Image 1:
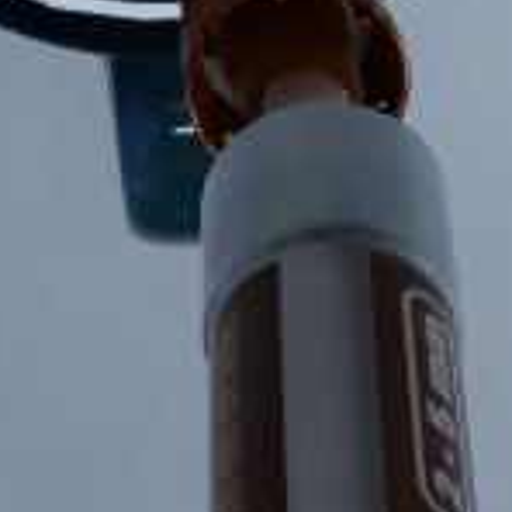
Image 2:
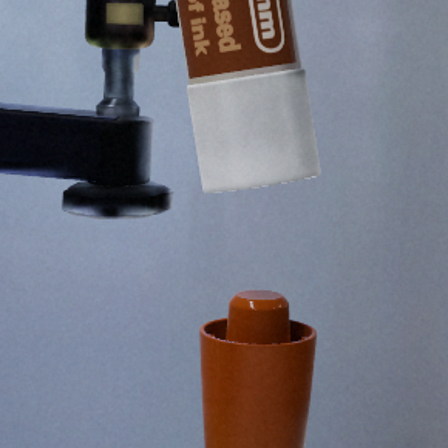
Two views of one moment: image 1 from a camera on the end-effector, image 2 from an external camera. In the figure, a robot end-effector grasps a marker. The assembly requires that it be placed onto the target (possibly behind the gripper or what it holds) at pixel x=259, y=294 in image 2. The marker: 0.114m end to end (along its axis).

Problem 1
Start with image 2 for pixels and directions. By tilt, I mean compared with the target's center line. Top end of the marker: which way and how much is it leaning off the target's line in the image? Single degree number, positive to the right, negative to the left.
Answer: -10°
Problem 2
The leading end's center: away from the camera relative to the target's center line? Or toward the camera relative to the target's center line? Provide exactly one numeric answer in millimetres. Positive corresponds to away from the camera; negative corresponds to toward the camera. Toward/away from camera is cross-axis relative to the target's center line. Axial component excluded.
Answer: 0
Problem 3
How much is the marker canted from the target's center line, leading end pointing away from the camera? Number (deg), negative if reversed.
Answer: -6
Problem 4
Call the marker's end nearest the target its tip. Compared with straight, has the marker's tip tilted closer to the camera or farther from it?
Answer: Closer to the camera.
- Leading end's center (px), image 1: [325, 203]
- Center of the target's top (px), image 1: [305, 111]
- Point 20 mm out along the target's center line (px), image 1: [335, 218]
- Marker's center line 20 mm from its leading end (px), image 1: [335, 375]
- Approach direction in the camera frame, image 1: [-0.13, -0.45, 0.88]
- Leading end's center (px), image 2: [262, 183]
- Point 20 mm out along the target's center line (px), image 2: [263, 164]
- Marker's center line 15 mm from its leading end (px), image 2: [247, 84]
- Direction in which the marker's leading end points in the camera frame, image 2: [0.15, 0.98, 0.11]
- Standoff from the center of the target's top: 17 mm
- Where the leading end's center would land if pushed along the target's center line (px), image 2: [259, 294]
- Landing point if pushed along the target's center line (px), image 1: [301, 113]
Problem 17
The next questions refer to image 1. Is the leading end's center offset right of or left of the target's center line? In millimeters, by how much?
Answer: 0 mm
